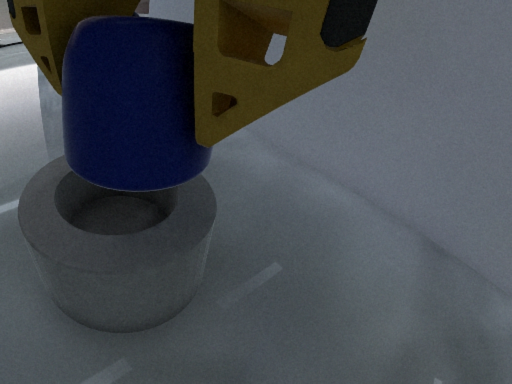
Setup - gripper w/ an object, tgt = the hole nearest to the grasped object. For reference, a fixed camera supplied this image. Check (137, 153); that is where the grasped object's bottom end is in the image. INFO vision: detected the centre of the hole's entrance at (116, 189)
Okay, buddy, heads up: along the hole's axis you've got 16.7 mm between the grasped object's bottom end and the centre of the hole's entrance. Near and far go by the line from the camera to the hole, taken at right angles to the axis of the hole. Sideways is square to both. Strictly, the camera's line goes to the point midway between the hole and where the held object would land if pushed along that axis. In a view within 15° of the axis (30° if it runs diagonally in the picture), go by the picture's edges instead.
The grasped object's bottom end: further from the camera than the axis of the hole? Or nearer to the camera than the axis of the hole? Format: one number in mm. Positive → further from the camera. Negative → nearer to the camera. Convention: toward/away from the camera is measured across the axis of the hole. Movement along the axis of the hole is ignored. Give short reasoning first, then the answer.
Leading end at (137, 153), hole at (116, 189)
Gap along the axis ≈ 16.7 mm
Pushed straight in, it lands at (136, 199)
Its miss has a component of 10.0 px nearer to the camera
Scale that way ≈ 1.75 px/mm
Offset = 10.0 / 1.75 = 5.7 mm
So: -5.7
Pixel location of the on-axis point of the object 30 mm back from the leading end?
(148, 50)
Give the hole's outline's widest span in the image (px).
124 px
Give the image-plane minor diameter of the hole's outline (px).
77 px
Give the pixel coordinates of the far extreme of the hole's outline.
(118, 158)
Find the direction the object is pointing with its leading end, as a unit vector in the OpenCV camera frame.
[-0.24, 0.83, 0.50]
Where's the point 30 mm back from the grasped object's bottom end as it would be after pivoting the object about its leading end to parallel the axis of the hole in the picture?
(149, 50)
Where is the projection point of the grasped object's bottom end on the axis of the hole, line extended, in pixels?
(116, 144)
